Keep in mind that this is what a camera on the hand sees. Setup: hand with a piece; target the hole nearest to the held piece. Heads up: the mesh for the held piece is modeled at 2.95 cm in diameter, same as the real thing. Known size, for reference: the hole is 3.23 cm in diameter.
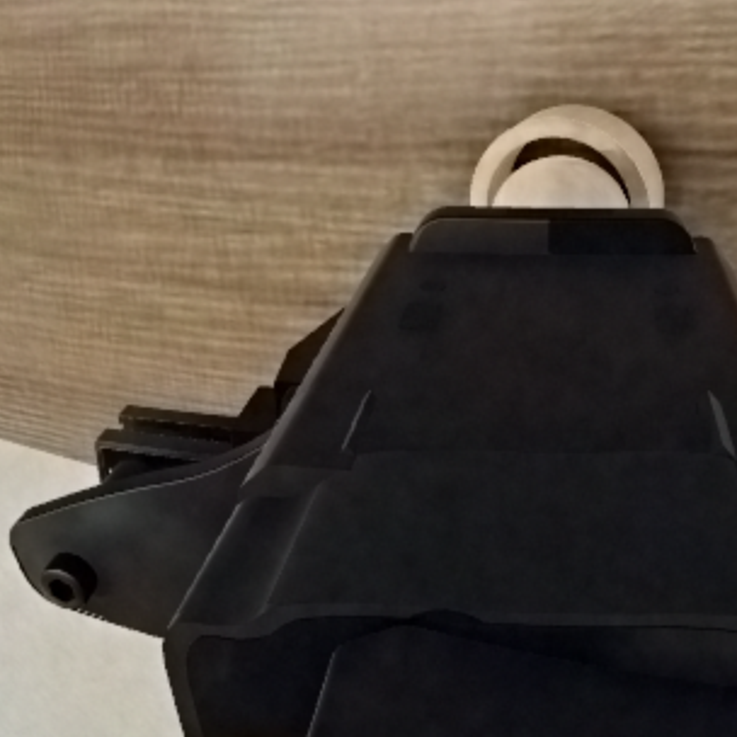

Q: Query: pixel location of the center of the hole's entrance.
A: (557, 210)
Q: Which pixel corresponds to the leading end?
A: (560, 223)
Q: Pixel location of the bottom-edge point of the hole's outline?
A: (557, 280)
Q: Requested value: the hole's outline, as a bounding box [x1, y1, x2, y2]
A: [488, 137, 630, 280]
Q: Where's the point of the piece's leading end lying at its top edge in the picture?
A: (561, 155)
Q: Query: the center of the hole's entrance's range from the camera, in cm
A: 21.7 cm
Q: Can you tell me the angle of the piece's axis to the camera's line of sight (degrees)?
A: 16°
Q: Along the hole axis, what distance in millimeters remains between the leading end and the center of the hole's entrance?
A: 7.2 mm
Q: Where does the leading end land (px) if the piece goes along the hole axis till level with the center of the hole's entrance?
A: (569, 214)
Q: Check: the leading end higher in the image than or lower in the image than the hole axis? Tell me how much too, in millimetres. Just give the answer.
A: Lower, 0.7 mm
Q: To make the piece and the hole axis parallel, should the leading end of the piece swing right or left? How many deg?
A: Right, 16°
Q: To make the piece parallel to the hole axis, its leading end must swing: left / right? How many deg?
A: Right, 16°
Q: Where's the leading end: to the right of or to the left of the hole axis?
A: Right
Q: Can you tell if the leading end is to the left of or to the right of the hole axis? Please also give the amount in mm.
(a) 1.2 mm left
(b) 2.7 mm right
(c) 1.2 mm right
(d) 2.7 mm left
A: b
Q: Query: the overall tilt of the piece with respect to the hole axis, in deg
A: 16°
